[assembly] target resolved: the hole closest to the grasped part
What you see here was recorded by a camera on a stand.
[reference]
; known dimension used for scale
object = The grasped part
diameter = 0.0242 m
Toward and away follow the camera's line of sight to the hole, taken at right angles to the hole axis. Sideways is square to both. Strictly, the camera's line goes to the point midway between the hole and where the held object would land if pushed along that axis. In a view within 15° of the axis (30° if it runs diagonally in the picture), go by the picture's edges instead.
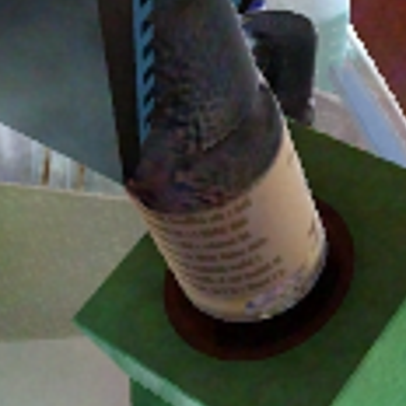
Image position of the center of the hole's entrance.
[257, 270]

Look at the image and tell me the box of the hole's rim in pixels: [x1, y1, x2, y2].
[176, 199, 341, 348]

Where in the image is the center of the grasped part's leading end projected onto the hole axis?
[251, 260]

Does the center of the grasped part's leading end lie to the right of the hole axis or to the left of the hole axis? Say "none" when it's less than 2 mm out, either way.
none

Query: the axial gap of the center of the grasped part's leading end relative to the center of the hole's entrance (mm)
3.1 mm

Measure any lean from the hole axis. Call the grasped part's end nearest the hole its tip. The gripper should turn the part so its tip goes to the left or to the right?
So the tip goes to the right.

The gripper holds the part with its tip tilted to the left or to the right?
The tip is tilted to the left.

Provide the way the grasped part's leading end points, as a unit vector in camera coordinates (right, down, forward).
[0.15, 0.53, 0.84]

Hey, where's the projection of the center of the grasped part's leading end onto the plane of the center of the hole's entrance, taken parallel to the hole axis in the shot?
[260, 269]

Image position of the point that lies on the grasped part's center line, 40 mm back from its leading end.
[176, 92]

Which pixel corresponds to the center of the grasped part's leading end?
[254, 259]

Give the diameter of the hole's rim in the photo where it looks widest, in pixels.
175 px

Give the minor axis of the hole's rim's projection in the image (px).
139 px

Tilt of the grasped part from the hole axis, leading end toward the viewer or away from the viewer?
away

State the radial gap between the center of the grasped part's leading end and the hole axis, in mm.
0.5 mm
